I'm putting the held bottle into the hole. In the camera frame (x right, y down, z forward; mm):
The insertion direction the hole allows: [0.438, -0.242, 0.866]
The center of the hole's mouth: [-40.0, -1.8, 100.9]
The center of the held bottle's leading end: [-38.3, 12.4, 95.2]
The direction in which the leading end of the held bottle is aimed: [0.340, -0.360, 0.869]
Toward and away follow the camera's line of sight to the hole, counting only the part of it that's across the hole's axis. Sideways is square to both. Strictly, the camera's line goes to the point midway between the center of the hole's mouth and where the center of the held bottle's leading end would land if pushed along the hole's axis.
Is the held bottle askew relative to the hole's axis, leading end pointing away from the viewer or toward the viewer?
Away
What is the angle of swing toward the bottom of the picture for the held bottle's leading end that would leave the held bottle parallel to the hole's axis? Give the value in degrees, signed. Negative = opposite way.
+8
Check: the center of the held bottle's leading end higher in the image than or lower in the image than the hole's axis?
Lower
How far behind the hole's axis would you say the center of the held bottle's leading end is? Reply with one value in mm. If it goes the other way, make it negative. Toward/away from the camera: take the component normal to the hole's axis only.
-1
